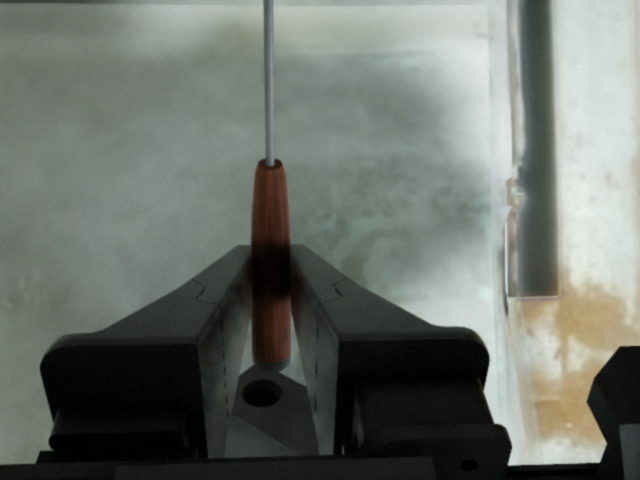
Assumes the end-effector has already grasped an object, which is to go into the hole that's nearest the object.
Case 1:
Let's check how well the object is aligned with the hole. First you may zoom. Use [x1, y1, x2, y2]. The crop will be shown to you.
[160, 220, 400, 460]
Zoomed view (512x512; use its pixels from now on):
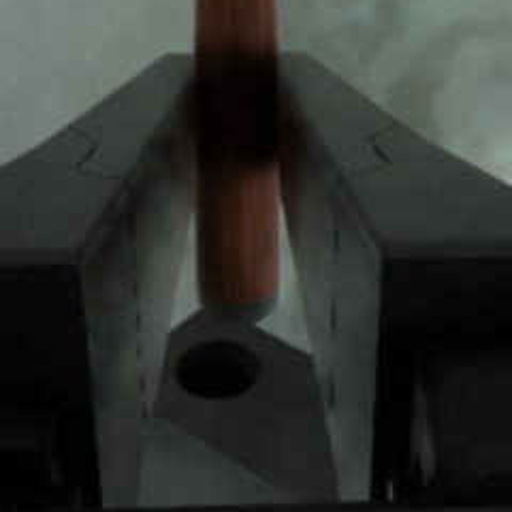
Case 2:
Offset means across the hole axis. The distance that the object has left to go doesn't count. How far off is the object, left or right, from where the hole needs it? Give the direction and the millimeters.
3 mm right
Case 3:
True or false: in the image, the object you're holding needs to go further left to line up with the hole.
True
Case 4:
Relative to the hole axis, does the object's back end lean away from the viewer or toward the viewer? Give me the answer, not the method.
Toward
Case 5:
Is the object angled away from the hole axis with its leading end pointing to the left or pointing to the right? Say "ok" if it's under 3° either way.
ok
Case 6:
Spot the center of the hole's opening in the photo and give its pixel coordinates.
(217, 369)
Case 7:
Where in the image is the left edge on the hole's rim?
(174, 370)
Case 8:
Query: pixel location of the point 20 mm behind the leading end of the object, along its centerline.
(237, 199)
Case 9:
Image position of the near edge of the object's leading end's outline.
(239, 332)
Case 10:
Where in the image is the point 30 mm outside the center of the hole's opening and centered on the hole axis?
(214, 203)
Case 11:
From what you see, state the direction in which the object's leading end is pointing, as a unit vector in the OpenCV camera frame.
[-0.03, 0.80, 0.59]
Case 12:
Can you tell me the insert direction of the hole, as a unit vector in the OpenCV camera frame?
[-0.02, 0.87, 0.50]
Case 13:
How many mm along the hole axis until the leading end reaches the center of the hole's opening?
12 mm
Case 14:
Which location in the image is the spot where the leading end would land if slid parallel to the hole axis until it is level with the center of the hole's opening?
(239, 368)
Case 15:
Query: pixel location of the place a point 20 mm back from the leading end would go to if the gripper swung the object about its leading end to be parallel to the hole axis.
(237, 188)
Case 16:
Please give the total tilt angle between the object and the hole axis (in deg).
7°
